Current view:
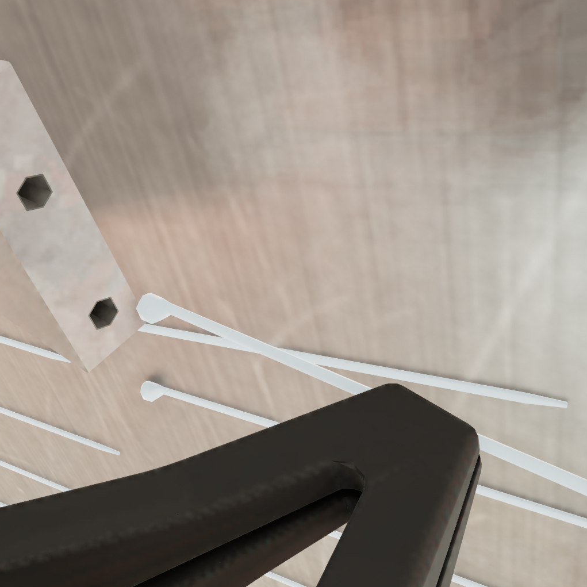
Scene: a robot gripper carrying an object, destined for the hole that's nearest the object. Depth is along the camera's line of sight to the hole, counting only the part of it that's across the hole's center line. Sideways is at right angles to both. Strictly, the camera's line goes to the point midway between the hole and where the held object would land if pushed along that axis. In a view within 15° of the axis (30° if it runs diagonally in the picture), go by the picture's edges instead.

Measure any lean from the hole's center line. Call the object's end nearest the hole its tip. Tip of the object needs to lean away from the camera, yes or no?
Yes

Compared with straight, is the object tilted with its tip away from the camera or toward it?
It's tilted with its tip toward the camera.

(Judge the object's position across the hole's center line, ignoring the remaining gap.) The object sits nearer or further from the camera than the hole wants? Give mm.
Further, 1 mm.

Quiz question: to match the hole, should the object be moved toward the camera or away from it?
Toward it

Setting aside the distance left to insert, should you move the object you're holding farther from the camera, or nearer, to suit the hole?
Nearer

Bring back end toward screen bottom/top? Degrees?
Toward screen bottom, 3°

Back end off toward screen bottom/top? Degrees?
Toward screen top, 3°

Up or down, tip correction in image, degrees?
Up 3°

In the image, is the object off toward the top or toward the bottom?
Top

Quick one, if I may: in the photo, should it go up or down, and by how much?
Down, 4 mm
